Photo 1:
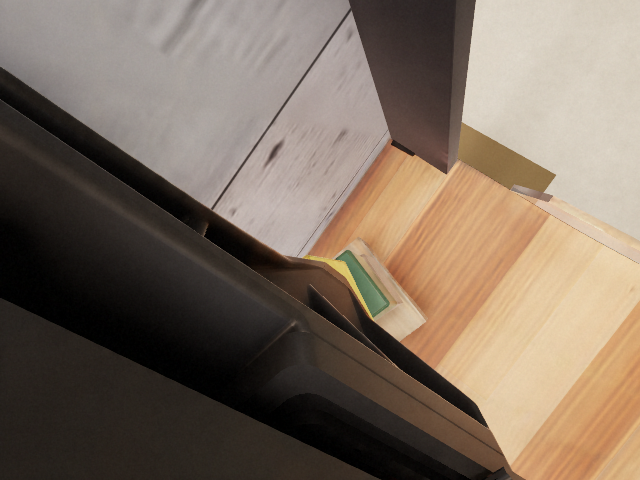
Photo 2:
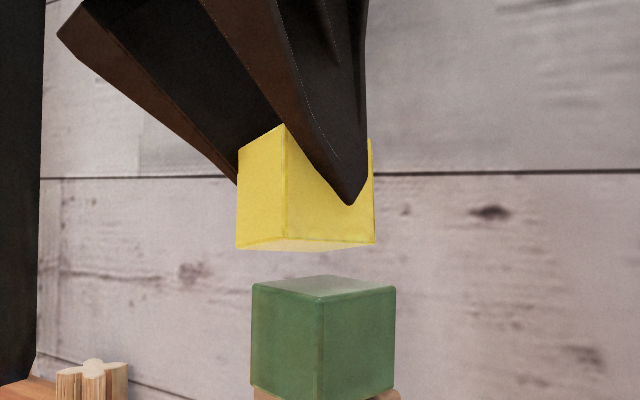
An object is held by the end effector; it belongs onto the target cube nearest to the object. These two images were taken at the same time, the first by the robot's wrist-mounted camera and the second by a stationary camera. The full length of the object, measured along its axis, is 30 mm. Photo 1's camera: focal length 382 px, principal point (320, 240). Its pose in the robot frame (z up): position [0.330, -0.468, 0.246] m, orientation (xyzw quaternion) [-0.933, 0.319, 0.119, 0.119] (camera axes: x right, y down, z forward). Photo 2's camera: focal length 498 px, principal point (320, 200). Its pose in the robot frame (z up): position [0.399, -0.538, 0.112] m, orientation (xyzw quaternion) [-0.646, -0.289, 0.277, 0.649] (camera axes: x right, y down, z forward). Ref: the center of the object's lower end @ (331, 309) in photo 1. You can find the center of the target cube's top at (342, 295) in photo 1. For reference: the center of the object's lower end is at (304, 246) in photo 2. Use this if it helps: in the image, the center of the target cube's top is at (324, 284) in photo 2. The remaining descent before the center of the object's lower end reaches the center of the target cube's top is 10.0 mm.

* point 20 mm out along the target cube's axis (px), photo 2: (325, 211)
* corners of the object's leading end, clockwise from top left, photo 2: (234, 249), (283, 239), (377, 244), (319, 252)
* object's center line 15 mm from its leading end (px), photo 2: (303, 193)
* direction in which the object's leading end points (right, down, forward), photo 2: [0.02, 0.98, -0.19]
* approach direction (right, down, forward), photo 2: [-0.02, 1.00, 0.00]
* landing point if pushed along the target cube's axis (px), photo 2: (303, 282)
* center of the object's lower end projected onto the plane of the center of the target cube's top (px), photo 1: (338, 309)
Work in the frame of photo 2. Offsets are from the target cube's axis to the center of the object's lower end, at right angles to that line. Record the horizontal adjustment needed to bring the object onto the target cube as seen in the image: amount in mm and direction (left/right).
5.6 mm right
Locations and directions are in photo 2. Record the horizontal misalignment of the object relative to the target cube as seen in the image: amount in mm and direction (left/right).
5.6 mm left
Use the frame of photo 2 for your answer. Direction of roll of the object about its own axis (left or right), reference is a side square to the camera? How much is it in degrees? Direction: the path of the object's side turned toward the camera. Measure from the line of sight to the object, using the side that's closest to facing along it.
32 degrees right
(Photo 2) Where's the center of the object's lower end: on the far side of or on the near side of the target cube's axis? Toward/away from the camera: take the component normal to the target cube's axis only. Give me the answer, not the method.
far side
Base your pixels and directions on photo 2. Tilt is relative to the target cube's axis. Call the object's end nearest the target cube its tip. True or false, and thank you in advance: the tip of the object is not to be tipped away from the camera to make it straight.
False
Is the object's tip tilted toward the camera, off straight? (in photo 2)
Yes.
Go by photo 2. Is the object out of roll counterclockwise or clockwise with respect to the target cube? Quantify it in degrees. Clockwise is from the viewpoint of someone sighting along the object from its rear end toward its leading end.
9 degrees clockwise
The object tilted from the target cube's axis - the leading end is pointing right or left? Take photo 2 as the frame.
right
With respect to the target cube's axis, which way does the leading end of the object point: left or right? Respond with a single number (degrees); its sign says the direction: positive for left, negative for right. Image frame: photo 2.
-2
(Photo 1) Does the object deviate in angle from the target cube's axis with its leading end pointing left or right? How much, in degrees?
11 degrees right
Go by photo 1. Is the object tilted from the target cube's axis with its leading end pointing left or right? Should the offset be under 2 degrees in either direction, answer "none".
right
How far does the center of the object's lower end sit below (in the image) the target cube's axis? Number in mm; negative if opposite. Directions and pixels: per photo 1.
5.5
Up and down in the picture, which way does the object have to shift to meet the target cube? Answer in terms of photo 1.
Up
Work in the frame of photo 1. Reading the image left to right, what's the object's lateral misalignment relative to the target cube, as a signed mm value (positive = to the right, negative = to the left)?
-1.9 mm
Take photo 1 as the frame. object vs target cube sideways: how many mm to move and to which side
1.9 mm, right
